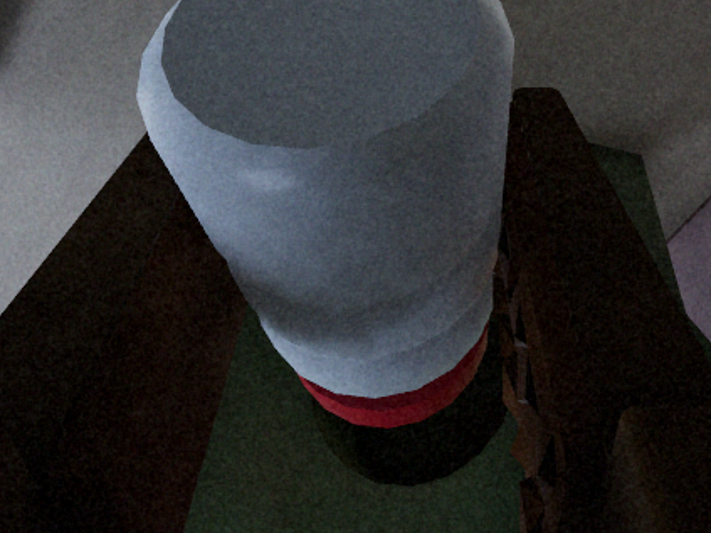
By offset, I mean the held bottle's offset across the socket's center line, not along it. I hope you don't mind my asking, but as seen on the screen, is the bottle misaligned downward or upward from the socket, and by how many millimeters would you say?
Upward, 2.7 mm
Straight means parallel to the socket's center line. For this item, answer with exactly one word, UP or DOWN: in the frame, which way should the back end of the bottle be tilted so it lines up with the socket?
DOWN
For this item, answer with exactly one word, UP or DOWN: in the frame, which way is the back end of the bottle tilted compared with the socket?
UP
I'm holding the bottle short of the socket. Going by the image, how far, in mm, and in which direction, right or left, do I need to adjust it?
1.0 mm, right
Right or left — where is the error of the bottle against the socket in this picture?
Left
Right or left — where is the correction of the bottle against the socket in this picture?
Right
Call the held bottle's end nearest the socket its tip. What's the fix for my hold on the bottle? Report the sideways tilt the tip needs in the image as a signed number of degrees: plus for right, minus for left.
11.6°
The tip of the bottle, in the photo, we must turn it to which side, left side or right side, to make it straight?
right
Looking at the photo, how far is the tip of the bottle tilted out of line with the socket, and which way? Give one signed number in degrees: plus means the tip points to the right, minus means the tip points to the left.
-11.6°
